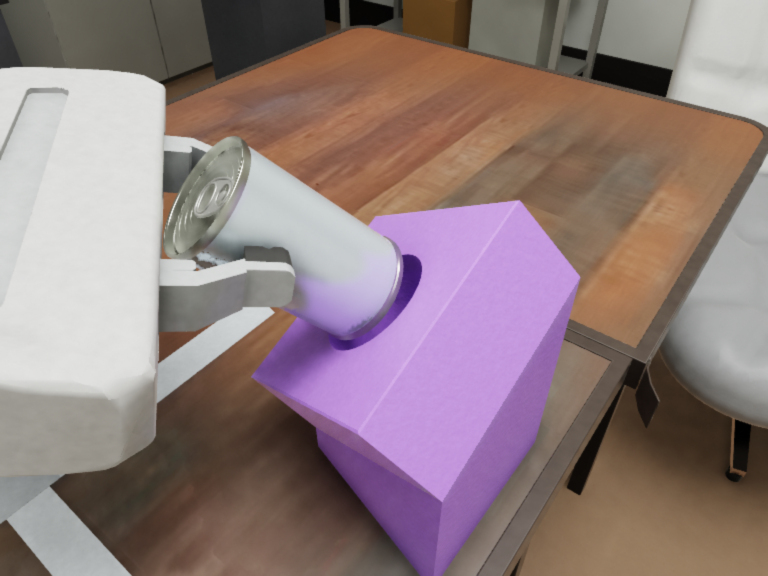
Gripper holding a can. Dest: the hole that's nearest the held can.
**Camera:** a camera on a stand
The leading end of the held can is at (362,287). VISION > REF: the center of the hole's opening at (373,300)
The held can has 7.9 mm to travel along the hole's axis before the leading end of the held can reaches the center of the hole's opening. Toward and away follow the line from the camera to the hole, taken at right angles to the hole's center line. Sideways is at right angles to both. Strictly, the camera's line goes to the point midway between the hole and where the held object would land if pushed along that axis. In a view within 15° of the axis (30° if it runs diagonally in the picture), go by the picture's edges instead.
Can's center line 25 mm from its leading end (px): (323,265)
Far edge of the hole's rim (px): (356,284)
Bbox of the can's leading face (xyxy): [323, 237, 404, 340]
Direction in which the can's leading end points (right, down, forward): [0.68, 0.40, 0.61]
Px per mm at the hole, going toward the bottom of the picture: 2.1
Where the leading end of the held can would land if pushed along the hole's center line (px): (372,298)
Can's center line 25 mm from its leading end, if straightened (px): (325,253)

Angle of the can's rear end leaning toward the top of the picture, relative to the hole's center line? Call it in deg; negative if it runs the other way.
-11

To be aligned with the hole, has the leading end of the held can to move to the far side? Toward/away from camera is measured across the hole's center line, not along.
No

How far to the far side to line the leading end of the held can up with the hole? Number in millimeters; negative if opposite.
-2.6

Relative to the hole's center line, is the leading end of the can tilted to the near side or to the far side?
Far side

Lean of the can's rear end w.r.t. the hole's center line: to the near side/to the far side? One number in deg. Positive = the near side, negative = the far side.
13

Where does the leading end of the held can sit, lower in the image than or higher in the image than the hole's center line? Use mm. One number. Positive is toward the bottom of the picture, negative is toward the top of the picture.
-0.6
